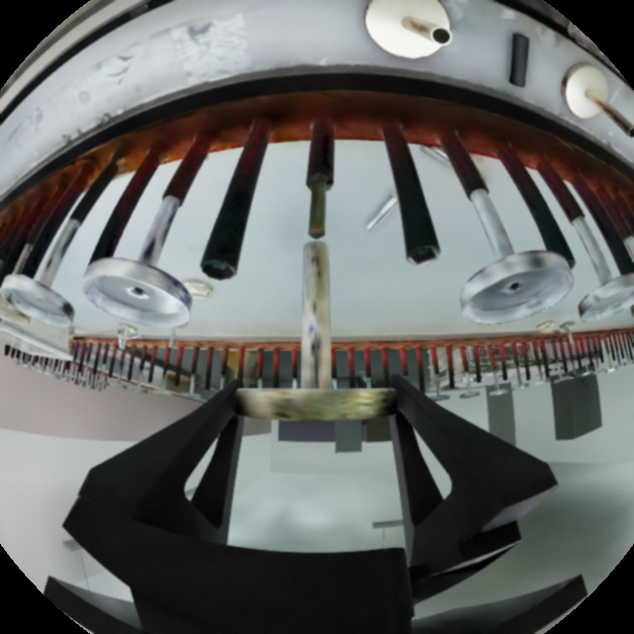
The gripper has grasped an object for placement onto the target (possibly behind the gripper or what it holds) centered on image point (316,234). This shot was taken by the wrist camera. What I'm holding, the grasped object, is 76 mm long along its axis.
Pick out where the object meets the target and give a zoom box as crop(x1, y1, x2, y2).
crop(270, 200, 370, 300)
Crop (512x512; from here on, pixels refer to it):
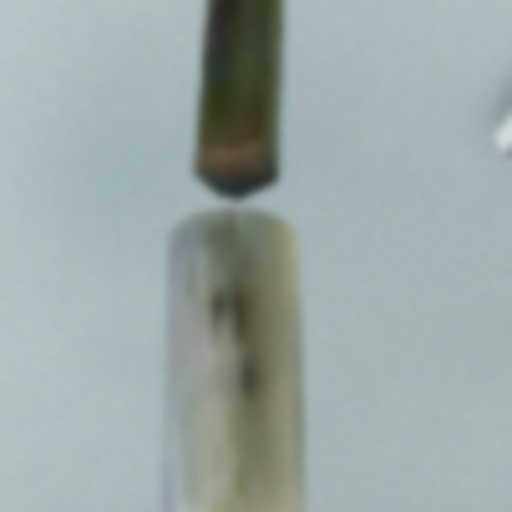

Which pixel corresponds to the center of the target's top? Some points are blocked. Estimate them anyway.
(236, 174)

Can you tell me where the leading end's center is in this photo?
(234, 243)

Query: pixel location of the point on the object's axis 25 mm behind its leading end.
(233, 489)

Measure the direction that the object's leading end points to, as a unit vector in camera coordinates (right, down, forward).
[0.00, -0.96, 0.29]

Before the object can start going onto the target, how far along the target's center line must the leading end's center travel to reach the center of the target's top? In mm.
6 mm

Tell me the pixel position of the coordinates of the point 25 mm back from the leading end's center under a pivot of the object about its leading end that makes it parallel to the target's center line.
(230, 477)

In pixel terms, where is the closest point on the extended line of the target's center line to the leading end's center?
(235, 225)

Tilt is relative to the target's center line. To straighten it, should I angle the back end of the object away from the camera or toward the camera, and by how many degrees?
Toward the camera, 6 degrees

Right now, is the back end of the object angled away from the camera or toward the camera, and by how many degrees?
Away from the camera, 6 degrees

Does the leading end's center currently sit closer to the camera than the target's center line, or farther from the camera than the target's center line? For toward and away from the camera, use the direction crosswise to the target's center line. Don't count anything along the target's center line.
Farther

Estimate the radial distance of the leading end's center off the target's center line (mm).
3 mm

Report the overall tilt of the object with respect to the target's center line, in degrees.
6°
